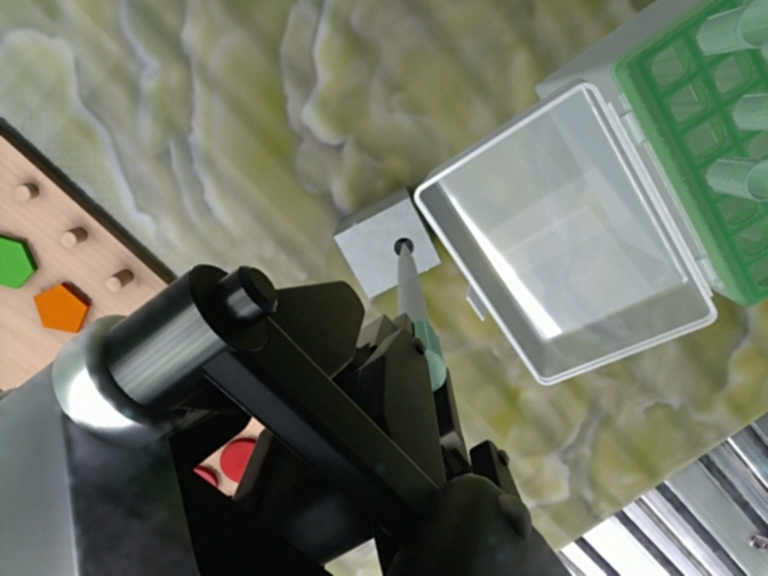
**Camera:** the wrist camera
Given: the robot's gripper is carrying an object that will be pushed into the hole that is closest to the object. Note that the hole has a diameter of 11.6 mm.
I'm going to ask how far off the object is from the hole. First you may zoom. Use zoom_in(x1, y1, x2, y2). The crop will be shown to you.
zoom_in(350, 200, 450, 300)
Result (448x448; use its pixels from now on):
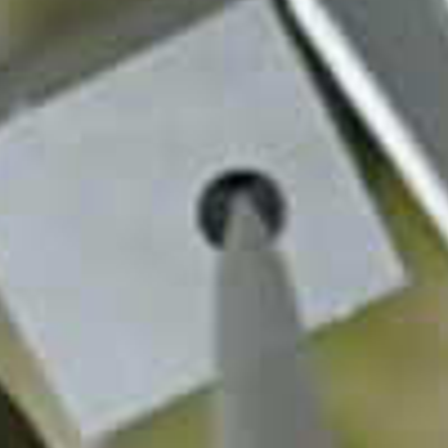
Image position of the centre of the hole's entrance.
(242, 212)
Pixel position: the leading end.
(243, 202)
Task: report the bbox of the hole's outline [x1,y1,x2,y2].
[196, 168, 287, 256]
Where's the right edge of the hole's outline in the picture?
(287, 212)
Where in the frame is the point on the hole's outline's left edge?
(196, 212)
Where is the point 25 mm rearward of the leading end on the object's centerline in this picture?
(249, 254)
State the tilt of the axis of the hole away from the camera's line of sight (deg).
14
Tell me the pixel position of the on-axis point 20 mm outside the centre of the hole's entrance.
(248, 251)
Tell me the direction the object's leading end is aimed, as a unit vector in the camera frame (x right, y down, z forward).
[0.01, -0.32, 0.95]
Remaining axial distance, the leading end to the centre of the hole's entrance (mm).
Hard to tell from nearly end-on: about 0 to 30 mm. A look from the side would settle it.
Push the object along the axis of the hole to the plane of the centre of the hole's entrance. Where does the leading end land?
(241, 191)
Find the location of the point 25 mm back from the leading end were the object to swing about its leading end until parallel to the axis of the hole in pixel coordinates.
(251, 252)
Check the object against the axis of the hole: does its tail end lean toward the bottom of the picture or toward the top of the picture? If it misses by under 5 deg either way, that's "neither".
neither
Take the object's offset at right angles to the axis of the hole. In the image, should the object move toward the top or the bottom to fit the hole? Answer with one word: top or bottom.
bottom
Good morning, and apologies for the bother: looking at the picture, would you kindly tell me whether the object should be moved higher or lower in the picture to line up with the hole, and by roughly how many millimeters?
Lower, by 3 mm
